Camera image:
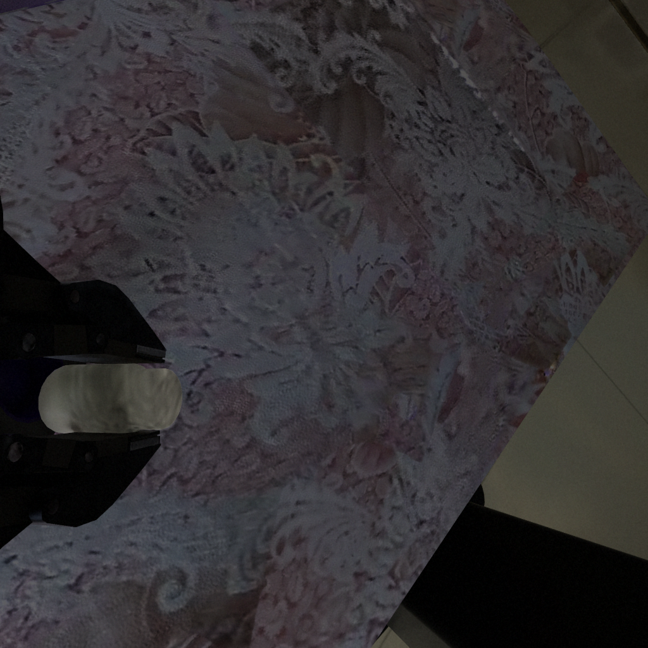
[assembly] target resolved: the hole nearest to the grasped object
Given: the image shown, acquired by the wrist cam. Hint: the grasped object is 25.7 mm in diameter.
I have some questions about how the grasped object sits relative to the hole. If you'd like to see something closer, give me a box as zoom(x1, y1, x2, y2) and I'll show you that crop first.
zoom(10, 310, 270, 570)
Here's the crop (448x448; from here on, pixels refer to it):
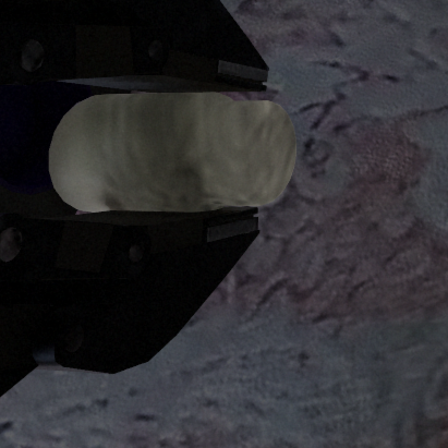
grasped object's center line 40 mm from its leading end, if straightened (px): [266, 146]
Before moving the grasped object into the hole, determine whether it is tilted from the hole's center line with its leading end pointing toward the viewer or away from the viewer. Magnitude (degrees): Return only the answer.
away, 7°
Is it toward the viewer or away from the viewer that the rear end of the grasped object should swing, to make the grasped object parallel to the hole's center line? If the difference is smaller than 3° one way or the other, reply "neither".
away
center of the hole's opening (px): [39, 117]
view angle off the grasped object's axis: 46°
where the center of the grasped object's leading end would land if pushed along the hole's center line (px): [78, 152]
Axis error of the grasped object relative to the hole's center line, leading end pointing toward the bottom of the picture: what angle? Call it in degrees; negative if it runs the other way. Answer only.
-1
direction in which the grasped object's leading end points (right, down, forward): [-0.98, 0.04, 0.21]
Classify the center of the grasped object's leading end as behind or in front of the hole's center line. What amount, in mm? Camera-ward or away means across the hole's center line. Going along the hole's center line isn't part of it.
behind, 11.6 mm
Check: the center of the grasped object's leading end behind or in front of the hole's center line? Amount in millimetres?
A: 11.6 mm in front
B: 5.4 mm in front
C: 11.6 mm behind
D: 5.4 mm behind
C
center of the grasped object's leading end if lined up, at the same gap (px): [57, 116]
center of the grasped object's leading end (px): [95, 152]
